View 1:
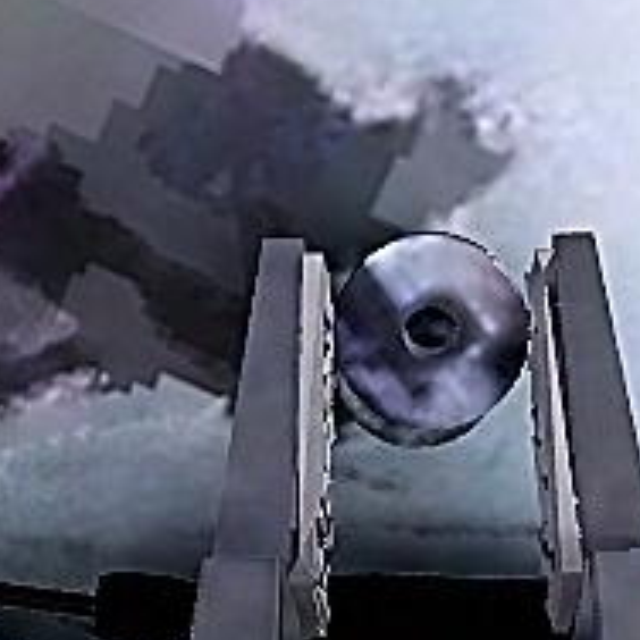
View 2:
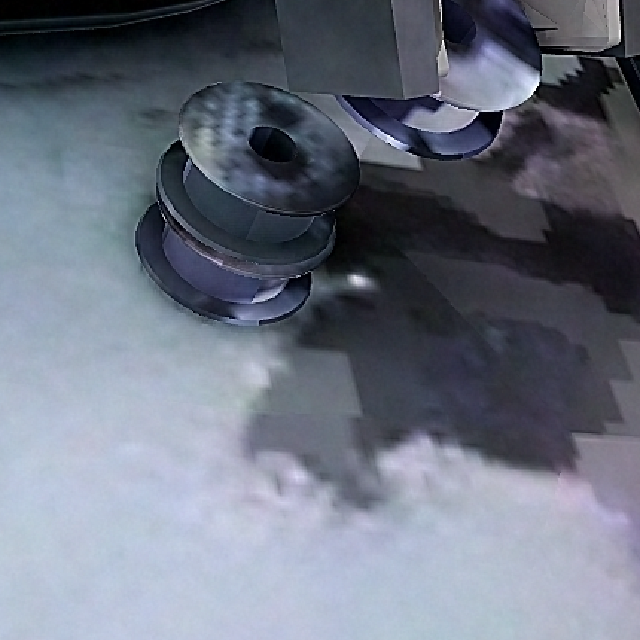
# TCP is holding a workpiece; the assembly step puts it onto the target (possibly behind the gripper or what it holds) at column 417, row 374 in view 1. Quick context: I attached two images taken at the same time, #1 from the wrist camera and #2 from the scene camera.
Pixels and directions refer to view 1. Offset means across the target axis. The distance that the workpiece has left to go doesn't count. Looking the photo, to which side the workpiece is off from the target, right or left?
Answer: Right

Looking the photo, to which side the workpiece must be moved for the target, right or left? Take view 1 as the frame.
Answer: Left

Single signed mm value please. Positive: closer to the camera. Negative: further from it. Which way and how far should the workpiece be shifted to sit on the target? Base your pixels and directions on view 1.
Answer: -14.0

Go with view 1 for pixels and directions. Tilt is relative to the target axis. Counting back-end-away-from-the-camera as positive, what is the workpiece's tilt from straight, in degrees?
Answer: -9.2 degrees

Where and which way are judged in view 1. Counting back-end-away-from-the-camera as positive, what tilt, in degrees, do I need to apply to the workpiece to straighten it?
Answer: 9.2 degrees
